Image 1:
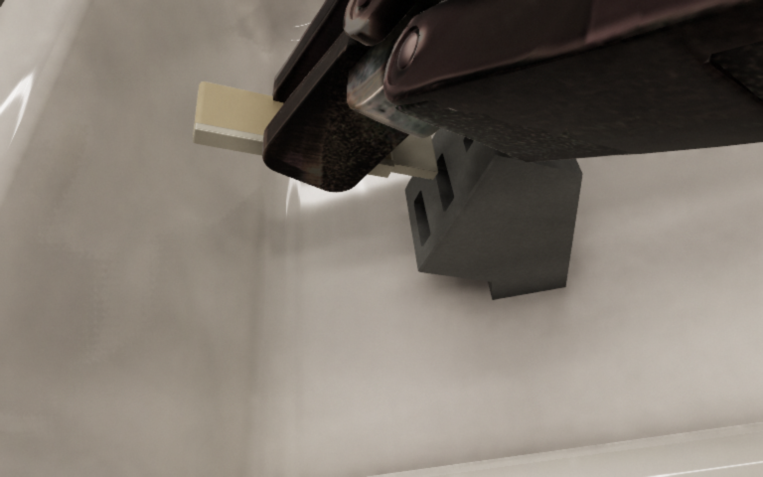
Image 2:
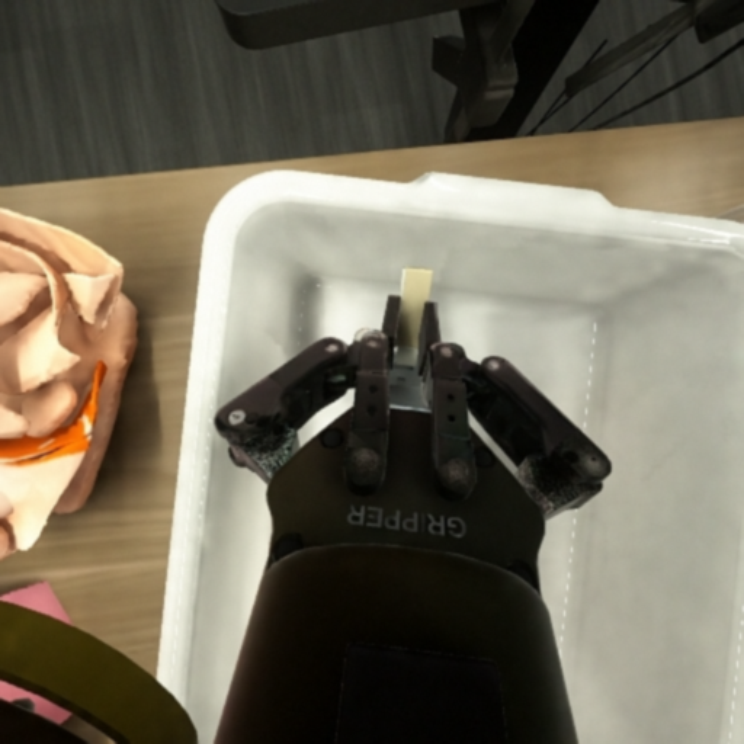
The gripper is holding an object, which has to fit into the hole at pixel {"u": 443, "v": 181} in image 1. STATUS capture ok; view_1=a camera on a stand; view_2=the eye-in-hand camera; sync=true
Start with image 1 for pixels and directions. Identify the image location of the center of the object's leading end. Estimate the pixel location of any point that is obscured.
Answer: [432, 157]
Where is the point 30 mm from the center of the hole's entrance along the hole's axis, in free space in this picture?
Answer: [327, 158]
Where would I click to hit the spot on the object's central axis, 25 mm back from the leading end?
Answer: [334, 138]
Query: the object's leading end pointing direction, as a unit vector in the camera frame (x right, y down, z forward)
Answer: [0.93, 0.13, 0.35]
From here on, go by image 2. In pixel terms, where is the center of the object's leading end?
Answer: [405, 364]
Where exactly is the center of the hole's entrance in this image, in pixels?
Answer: [399, 367]
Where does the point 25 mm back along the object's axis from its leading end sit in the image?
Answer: [410, 324]
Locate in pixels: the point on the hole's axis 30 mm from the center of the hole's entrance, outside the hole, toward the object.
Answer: [406, 320]
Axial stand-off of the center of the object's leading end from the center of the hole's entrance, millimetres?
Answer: 4.5 mm
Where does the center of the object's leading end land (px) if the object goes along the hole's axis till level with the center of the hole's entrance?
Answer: [404, 370]
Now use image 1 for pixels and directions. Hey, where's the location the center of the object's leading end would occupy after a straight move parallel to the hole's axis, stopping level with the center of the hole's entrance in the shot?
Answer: [449, 160]
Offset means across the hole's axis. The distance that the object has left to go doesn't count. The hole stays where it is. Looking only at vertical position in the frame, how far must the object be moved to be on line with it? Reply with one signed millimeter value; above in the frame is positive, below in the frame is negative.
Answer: -5.2 mm
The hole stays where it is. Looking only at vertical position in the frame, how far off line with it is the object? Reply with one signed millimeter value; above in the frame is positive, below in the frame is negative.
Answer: +5.2 mm
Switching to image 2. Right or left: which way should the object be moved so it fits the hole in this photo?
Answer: left
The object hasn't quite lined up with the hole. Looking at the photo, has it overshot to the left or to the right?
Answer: It has overshot to the right.
